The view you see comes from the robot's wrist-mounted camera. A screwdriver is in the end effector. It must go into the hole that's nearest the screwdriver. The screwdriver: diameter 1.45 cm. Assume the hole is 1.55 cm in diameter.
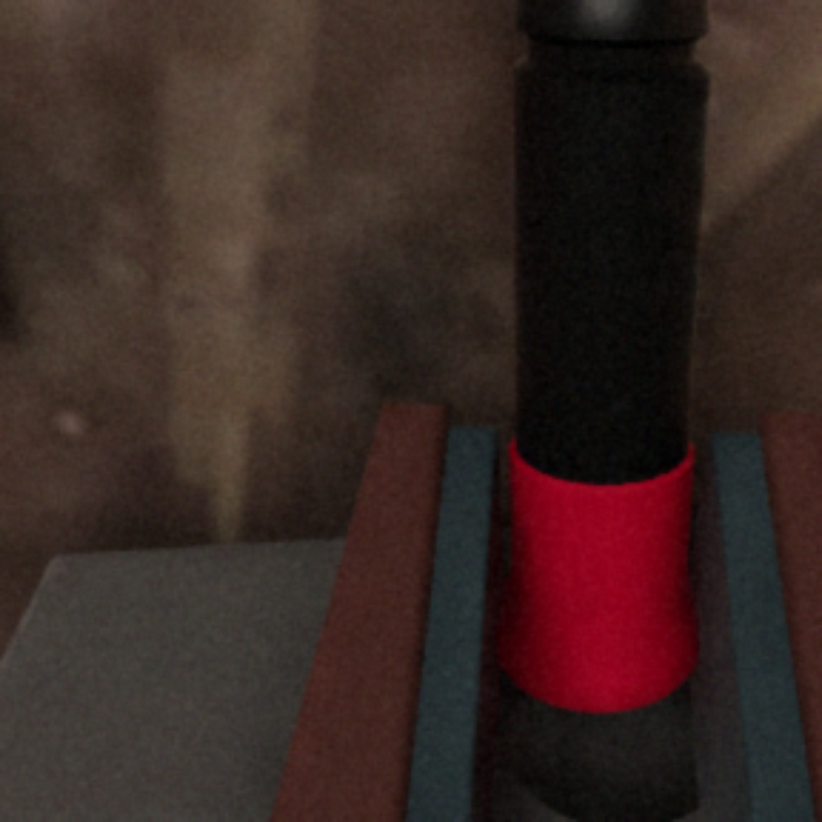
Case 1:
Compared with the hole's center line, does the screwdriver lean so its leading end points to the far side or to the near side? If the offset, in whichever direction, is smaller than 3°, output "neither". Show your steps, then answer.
Leading end at (597, 649)
30 mm back along its center line: (607, 225)
If it were straight, that would be at (604, 236)
The difference has a component of 11.4 px to the far side
At about 5.89 px/mm, that's 11.4 / 5.89 = 1.9 mm
Its back end leans asin(1.9 / 30) = 4° that way, so its leading end points to the near side
Final answer: near side

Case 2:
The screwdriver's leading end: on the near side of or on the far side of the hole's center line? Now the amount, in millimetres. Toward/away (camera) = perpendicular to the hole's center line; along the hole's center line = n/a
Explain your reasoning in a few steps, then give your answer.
Leading end at (597, 649), hole at (621, 737)
Gap along the axis ≈ 4.1 mm
Pushed straight in, it lands at (596, 694)
Its miss has a component of 42.2 px to the far side
Scale that way ≈ 10.23 px/mm
Offset = 42.2 / 10.23 = 4.1 mm
Final answer: 4.1 mm to the far side

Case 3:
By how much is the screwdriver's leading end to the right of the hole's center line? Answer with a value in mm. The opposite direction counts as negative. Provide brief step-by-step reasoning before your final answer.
Leading end at (597, 649), hole at (621, 737)
Gap along the axis ≈ 4.1 mm
Pushed straight in, it lands at (596, 694)
Its miss has a component of 26.5 px left
Scale that way ≈ 14.46 px/mm
Offset = 26.5 / 14.46 = 1.8 mm
Final answer: -1.8
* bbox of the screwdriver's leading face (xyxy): [491, 590, 702, 719]
